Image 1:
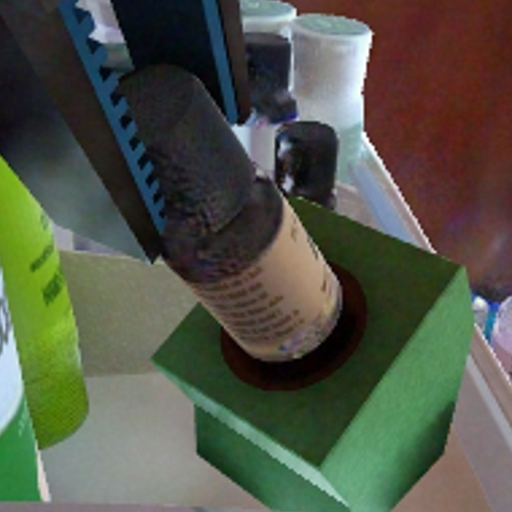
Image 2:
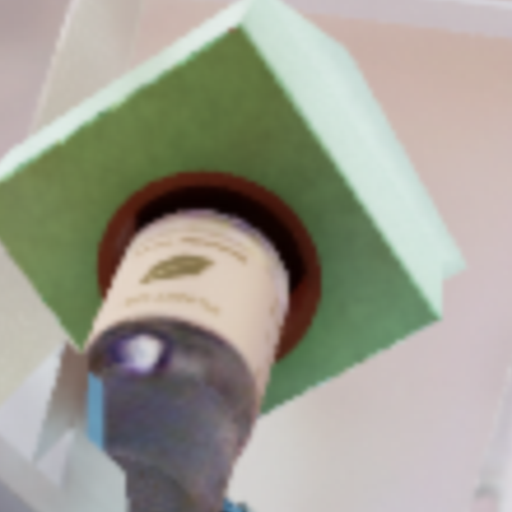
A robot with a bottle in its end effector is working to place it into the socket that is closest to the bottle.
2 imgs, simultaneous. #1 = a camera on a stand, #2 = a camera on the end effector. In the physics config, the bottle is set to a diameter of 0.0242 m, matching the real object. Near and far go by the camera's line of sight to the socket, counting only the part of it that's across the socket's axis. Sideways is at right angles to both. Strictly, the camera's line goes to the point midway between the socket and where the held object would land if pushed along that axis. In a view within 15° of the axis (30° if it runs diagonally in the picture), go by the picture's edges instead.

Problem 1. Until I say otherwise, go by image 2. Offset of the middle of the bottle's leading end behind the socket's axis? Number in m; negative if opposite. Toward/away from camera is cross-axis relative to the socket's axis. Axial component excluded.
-0.0005

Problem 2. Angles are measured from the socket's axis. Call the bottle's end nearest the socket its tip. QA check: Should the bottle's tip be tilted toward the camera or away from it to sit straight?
The tip should be tilted 4° away from the camera.

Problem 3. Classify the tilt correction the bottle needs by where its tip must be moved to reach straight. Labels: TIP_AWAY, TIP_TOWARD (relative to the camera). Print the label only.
TIP_AWAY

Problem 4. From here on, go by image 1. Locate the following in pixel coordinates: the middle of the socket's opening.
(292, 321)

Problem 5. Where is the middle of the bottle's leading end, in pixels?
(290, 313)

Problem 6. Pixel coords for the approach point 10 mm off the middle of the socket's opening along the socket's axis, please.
(276, 295)

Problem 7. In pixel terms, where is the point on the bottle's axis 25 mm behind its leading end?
(237, 244)

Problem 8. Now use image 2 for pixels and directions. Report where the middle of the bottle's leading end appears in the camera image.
(205, 283)

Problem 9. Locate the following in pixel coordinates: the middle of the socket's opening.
(207, 278)

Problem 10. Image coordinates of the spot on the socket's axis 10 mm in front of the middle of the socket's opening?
(196, 306)

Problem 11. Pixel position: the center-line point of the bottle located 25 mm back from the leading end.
(174, 372)

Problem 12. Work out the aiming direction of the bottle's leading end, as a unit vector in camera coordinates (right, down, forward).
[0.20, -0.36, 0.91]

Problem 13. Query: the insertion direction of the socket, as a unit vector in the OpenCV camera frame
[0.20, -0.30, 0.93]

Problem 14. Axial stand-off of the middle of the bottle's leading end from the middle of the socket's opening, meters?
0.0031 m

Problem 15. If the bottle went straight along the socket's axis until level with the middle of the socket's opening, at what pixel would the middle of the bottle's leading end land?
(208, 275)

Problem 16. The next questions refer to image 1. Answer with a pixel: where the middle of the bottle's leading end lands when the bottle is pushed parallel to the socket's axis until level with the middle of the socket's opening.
(294, 320)

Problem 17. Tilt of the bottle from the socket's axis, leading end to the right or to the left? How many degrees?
Right, 4 deg

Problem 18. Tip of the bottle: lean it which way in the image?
Left
